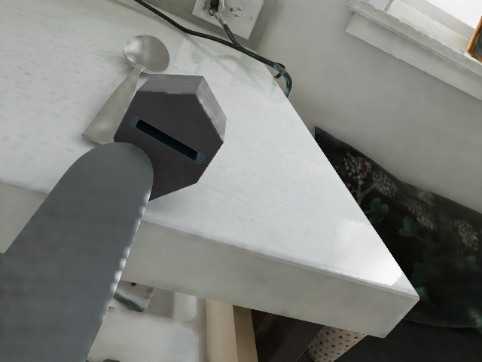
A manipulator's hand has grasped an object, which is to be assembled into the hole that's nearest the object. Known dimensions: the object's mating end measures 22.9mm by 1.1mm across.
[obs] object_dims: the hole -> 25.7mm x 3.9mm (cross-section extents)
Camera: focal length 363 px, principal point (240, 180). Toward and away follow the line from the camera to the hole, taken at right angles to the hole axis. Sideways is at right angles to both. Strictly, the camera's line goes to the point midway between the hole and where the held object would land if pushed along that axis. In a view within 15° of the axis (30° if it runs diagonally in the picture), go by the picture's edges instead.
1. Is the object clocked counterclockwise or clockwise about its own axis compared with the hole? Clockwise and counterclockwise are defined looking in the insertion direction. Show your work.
Across its leading end, its midline runs from (117, 140) to (142, 148)
Matched to the hole, that would run from (118, 138) to (141, 150)
So it's rolled about 14° counterclockwise
Answer: counterclockwise
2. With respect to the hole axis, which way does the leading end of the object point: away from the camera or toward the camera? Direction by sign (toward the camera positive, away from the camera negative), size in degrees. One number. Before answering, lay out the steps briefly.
If it were straight, the object would be seen about 28° from end-on
It's seen about 33° from end-on
Its rear end leans 33 - 28 = 5° away from the camera, so its leading end points toward the camera
Answer: +5
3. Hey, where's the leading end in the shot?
(130, 144)
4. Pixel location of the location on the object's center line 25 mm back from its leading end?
(105, 188)
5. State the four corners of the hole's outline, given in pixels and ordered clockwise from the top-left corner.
(139, 118), (200, 153), (195, 161), (134, 127)
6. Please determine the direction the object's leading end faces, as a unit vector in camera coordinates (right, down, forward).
[0.01, -0.56, 0.83]
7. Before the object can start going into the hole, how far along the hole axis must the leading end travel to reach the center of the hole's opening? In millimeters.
15.5 mm
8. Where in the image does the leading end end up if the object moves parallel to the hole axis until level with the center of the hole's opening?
(141, 128)
